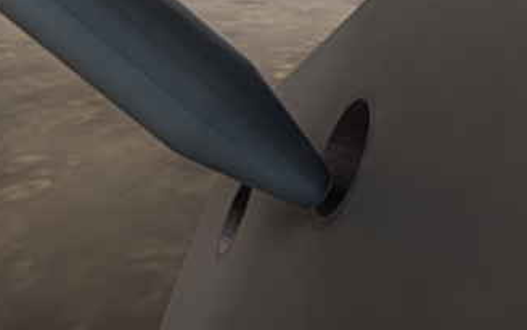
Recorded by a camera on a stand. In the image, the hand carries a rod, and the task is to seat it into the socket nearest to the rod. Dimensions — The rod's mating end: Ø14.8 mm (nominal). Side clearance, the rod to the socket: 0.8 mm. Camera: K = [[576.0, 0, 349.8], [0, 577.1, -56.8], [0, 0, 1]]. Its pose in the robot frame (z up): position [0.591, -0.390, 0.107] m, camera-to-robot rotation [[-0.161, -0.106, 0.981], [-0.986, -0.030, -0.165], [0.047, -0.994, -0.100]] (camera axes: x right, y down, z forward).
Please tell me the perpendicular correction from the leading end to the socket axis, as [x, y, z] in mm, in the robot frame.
[1.6, -2.1, 4.8]
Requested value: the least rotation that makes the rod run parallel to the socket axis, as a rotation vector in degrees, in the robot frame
[-16, -2, 3]
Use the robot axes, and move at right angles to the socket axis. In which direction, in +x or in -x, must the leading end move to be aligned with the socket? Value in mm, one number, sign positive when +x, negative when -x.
+1.6
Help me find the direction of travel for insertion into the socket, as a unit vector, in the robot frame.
[0.00, -0.91, -0.41]
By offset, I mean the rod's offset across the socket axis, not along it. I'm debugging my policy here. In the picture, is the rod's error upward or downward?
Downward
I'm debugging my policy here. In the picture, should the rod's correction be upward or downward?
Upward
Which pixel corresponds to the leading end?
(321, 193)
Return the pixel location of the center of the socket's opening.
(341, 155)
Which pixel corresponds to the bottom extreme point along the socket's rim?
(319, 216)
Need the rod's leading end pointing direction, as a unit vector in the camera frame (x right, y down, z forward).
[0.74, 0.67, 0.13]
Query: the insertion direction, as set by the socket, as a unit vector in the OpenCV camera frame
[0.88, 0.43, 0.19]
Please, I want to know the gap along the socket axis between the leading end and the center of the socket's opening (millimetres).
0.7 mm
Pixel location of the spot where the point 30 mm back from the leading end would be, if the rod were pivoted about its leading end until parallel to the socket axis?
(109, 110)
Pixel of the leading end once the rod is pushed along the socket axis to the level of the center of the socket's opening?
(325, 194)
